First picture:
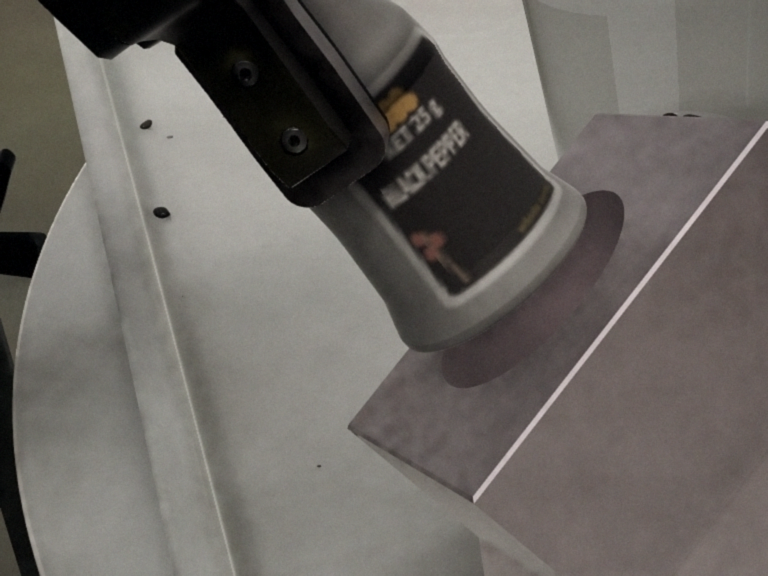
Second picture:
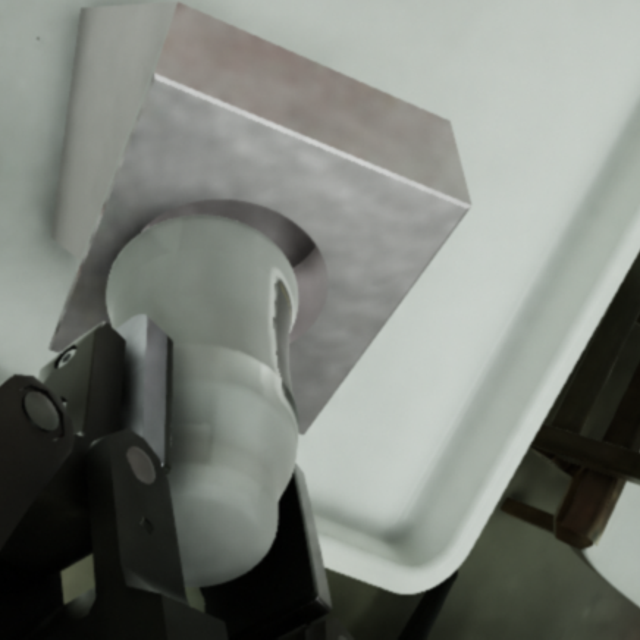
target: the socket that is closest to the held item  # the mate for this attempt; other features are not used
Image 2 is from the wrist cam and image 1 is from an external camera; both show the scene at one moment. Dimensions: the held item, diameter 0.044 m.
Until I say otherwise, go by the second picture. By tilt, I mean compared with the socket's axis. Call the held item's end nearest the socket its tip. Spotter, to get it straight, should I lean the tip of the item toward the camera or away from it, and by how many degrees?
Toward the camera, 6°
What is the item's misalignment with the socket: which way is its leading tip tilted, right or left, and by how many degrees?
Left, 4 degrees
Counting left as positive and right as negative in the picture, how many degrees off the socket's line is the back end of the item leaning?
-4°
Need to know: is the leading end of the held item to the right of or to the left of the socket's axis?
left
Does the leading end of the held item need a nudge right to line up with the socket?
yes
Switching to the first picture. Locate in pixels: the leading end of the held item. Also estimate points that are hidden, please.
[495, 273]
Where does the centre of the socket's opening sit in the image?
[530, 287]
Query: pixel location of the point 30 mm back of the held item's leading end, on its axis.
[397, 158]
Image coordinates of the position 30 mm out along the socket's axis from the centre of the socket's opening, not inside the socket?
[417, 186]
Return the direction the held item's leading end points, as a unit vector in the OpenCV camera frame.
[0.63, 0.71, 0.32]
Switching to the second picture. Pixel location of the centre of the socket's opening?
[226, 284]
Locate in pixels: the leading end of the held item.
[202, 296]
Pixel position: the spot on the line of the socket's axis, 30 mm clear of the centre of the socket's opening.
[214, 374]
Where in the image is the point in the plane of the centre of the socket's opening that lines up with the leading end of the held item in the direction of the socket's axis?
[205, 281]
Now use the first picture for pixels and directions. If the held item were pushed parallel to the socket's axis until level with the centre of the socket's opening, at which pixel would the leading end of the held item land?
[516, 291]
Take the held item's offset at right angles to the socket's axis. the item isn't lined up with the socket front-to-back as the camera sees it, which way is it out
back, away from the camera
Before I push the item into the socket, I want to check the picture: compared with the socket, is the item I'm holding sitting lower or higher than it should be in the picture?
lower
